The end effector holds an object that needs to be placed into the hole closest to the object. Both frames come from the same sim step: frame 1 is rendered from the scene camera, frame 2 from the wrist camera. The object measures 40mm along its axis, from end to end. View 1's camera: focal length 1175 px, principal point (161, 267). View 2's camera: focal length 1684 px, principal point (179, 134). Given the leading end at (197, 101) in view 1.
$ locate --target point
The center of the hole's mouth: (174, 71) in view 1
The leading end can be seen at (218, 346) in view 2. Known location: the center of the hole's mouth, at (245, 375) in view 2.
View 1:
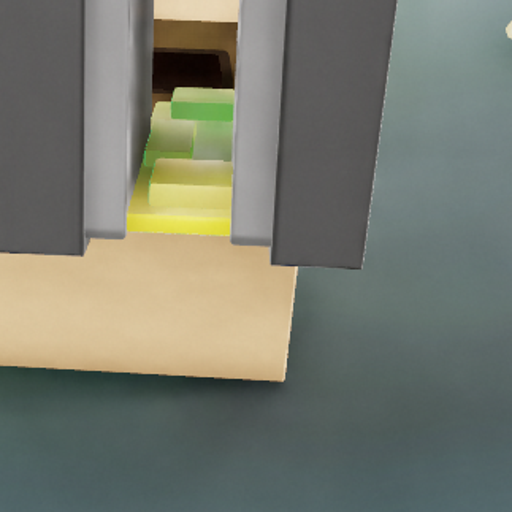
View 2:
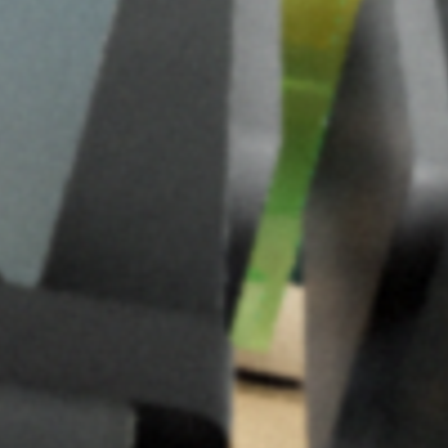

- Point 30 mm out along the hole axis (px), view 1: (151, 274)
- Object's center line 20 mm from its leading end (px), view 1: (189, 147)
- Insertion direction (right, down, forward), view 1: [0.07, -0.71, 0.70]
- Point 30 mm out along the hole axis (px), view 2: (318, 27)
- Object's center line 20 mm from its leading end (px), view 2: (269, 152)
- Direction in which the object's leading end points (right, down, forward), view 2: [-0.19, 0.84, 0.51]
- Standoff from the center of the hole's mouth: 1 mm
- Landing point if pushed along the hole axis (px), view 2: (214, 362)
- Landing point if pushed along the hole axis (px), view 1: (197, 93)
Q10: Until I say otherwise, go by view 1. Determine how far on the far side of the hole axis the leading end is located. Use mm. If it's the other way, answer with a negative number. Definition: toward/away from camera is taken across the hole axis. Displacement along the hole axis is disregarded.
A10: 3
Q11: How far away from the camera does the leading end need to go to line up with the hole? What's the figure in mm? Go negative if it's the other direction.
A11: -3
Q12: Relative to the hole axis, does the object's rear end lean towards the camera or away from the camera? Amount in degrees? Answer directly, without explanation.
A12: 25° towards
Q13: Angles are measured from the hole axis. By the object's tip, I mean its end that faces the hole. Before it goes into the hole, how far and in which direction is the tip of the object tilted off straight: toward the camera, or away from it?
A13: 25° away from the camera
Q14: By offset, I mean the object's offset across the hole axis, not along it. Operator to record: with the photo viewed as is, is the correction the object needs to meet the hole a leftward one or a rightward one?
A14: Leftward
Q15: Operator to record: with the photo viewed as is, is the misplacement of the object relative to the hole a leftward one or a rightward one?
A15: Rightward
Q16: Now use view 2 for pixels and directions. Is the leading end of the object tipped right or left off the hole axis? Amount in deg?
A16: 3° left
